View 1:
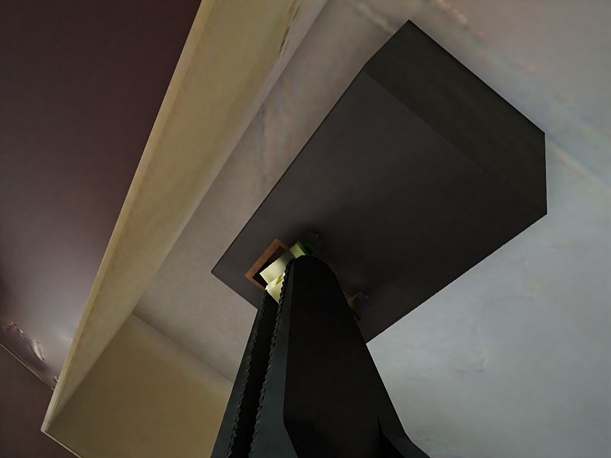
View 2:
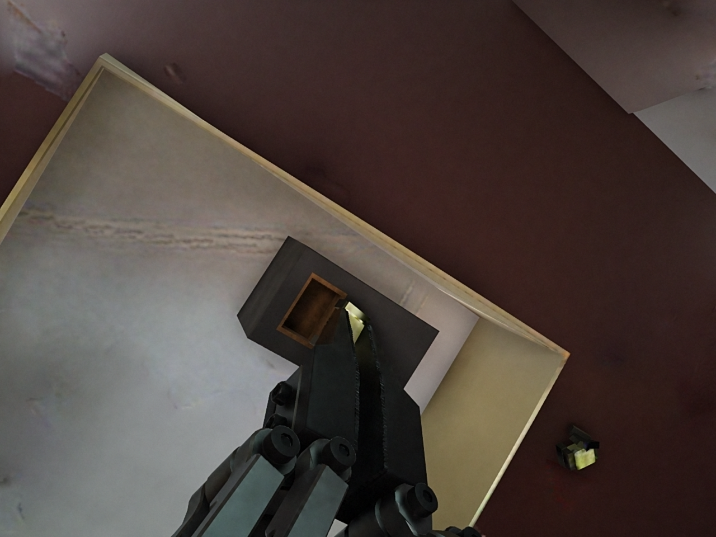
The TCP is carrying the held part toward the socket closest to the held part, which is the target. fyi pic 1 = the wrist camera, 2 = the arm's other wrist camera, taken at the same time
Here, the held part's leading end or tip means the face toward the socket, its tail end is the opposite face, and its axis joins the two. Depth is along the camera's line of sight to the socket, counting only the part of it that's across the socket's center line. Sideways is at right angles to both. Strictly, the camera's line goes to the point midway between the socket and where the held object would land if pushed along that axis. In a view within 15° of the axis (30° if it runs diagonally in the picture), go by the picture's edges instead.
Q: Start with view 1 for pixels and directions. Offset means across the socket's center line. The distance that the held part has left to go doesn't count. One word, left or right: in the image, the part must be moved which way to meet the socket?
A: left
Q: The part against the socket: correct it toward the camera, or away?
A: away
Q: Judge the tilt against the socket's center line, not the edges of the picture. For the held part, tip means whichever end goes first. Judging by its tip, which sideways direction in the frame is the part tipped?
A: Right
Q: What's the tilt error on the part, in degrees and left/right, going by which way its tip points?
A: 11° right
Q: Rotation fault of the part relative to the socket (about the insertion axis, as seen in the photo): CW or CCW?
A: CW
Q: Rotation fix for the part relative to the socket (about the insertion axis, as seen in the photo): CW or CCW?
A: CCW
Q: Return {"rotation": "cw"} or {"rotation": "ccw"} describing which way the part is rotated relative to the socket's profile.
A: {"rotation": "cw"}
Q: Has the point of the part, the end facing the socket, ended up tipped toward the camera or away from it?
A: Away from it
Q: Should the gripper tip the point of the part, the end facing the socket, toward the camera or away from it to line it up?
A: Toward the camera
